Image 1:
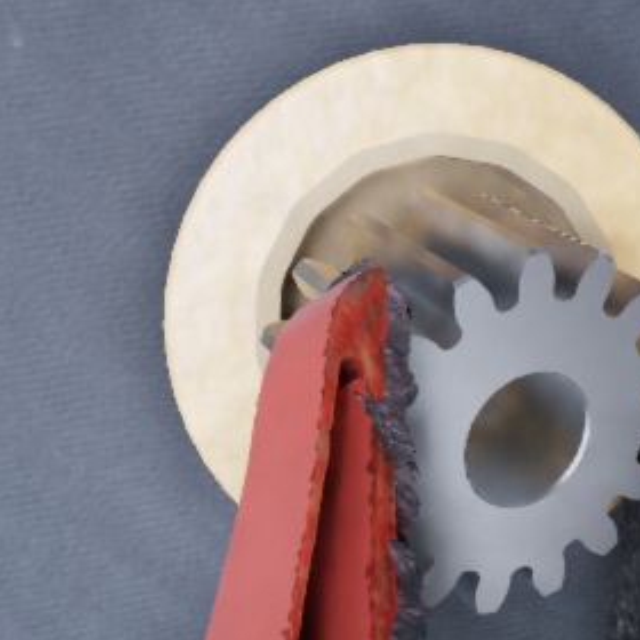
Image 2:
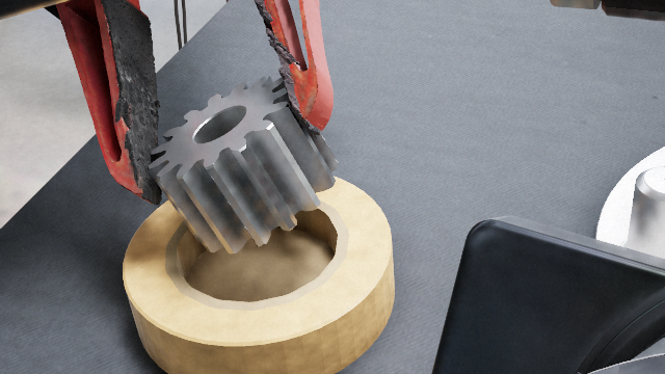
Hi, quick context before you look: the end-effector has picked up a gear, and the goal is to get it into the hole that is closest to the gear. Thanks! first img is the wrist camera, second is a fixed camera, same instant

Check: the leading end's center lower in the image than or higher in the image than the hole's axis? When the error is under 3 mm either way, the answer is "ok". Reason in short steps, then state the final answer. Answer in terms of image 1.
Leading end at [417, 355], hole at [443, 322]
Gap along the axis ≈ 11.7 mm
Pushed straight in, it lands at [402, 341]
Its miss has a component of 18.0 px down in the image
Scale that way ≈ 7.49 px/mm
Offset = 18.0 / 7.49 = 2.4 mm
Final answer: ok

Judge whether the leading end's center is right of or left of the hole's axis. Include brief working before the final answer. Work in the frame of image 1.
Leading end at [417, 355], hole at [443, 322]
Gap along the axis ≈ 11.7 mm
Pushed straight in, it lands at [402, 341]
Its miss has a component of 41.0 px left
Scale that way ≈ 7.46 px/mm
Offset = 41.0 / 7.46 = 5.5 mm
Final answer: Left

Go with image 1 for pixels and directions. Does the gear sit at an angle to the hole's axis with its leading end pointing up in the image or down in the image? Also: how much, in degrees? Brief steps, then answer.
Leading end at [417, 355]
20 mm back along its center line: [502, 420]
If it were straight, that would be at [448, 386]
The difference has a component of 39.4 px down in the image
At about 9.1 px/mm, that's 39.4 / 9.1 = 4.3 mm
Its tail end leans asin(4.3 / 20) = 12° that way, so its leading end points up in the image
Final answer: Up, 12°

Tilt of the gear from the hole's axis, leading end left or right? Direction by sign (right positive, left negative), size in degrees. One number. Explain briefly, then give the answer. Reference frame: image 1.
Leading end at [417, 355]
20 mm back along its center line: [502, 420]
If it were straight, that would be at [448, 386]
The difference has a component of 57.5 px right
At about 9.07 px/mm, that's 57.5 / 9.07 = 6.3 mm
Its tail end leans asin(6.3 / 20) = 18° that way, so its leading end points left
Final answer: -18
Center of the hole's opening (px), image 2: [256, 244]
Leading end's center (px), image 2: [267, 200]
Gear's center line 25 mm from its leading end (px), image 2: [219, 125]
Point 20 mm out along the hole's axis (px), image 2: [246, 185]
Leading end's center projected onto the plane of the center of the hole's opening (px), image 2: [273, 233]
